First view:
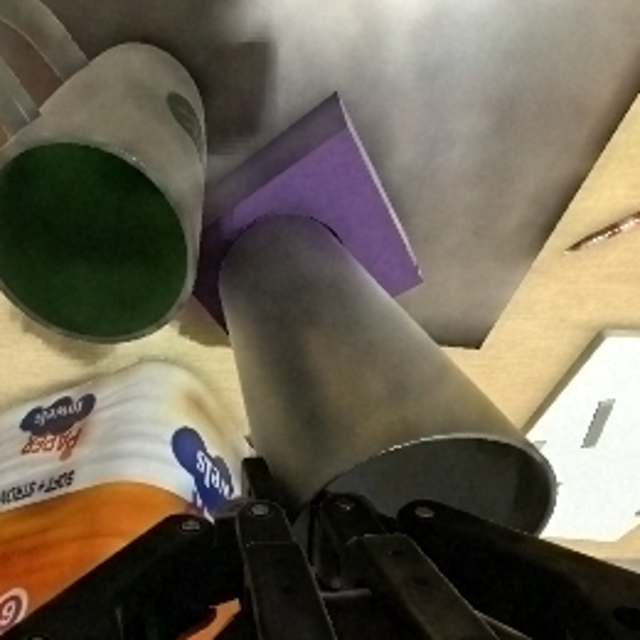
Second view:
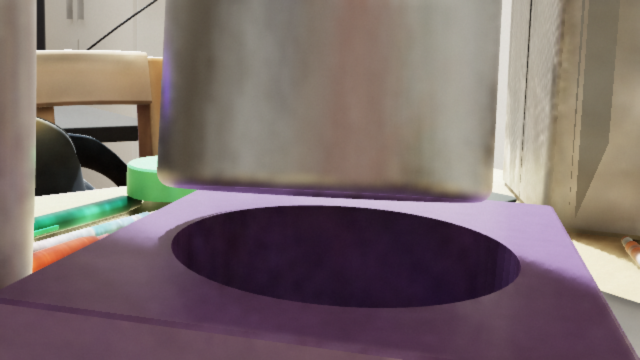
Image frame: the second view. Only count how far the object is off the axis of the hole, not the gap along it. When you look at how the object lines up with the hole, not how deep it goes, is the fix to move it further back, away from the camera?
No
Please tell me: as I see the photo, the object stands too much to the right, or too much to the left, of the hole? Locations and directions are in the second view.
Too much to the left
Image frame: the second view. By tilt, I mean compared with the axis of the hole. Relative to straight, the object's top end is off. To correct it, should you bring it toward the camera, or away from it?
toward
